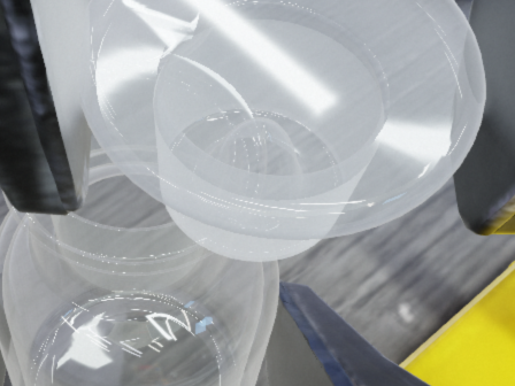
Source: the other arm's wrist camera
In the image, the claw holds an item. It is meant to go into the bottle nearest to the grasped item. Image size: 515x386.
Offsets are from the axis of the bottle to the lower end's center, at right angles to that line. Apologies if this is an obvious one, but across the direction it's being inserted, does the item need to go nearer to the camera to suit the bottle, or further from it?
further
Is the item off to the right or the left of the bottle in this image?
The right
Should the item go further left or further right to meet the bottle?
left
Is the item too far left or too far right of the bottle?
right
